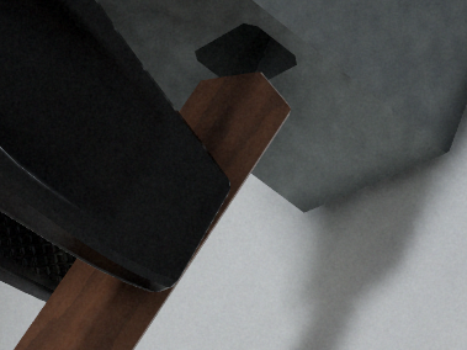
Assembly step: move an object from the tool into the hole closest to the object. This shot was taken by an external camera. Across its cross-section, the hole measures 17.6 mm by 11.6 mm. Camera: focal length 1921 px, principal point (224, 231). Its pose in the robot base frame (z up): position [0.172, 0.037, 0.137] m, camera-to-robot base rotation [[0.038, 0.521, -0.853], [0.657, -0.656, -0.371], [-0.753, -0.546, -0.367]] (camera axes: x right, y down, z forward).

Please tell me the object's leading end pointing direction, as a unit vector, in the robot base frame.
[-0.74, 0.66, -0.12]

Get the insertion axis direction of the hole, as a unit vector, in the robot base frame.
[-0.82, 0.57, 0.00]

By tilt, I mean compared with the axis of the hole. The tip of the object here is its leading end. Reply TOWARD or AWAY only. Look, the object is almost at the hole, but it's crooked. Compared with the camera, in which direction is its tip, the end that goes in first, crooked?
TOWARD

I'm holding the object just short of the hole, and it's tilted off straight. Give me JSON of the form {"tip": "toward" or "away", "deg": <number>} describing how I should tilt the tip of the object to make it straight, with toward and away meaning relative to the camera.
{"tip": "away", "deg": 4}

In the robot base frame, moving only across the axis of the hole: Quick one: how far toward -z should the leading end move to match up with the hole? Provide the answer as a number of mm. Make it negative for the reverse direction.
-1.9

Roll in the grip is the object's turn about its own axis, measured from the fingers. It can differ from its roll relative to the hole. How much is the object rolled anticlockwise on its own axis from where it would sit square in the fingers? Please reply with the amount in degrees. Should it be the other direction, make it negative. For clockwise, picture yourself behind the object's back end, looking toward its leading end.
-12

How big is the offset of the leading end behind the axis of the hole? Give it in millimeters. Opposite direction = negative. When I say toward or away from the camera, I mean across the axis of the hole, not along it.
-1.5

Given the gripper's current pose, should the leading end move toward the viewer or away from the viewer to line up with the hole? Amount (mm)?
away, 1.5 mm

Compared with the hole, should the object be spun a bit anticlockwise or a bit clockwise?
anticlockwise

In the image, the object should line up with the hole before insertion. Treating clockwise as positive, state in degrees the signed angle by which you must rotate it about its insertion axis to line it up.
-10°
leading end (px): (249, 91)
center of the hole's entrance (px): (245, 58)
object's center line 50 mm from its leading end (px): (86, 330)
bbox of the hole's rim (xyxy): [189, 19, 302, 94]
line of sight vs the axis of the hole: 56°
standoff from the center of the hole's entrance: 6.7 mm
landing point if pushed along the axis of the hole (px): (262, 60)
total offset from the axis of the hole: 3.2 mm
